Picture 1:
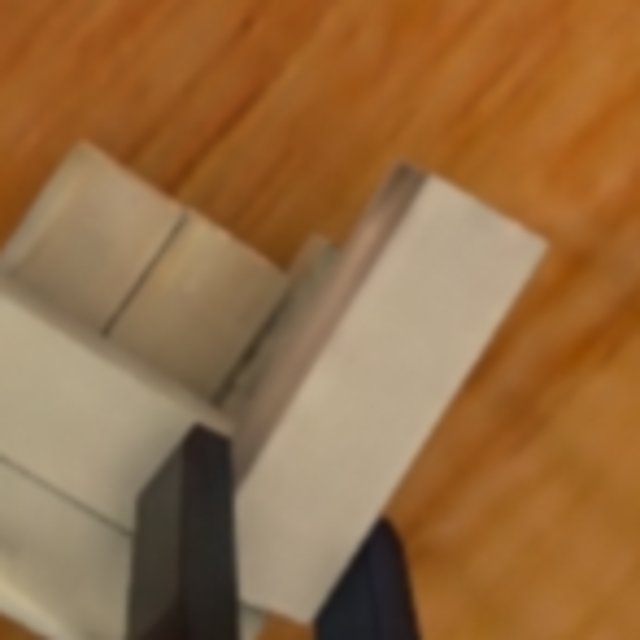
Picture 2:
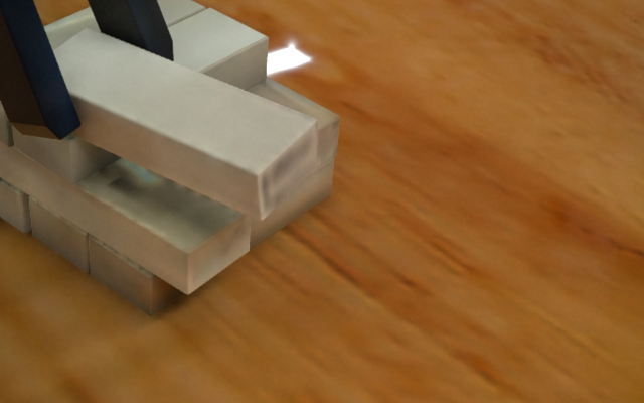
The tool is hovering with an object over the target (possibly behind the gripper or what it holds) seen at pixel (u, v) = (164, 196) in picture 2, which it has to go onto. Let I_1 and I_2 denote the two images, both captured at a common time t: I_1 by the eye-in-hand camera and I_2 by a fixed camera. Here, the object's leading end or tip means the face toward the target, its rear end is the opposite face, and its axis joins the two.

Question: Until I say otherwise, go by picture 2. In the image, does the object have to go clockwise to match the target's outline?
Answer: Yes.
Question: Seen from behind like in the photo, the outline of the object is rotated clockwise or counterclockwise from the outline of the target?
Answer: counterclockwise
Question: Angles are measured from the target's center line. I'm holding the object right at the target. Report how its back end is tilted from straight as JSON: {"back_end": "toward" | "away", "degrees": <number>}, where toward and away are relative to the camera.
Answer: {"back_end": "toward", "degrees": 3.0}
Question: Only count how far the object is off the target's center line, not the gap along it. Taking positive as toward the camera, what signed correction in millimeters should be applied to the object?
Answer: +0.7 mm
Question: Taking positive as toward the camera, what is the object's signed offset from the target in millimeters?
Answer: -0.7 mm
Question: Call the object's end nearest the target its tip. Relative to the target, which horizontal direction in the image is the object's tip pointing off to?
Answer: Right
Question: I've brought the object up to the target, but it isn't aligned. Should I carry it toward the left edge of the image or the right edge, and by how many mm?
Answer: The left edge, 2.1 mm
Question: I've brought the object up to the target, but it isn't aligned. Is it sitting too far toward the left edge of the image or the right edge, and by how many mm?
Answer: The right edge, 2.1 mm
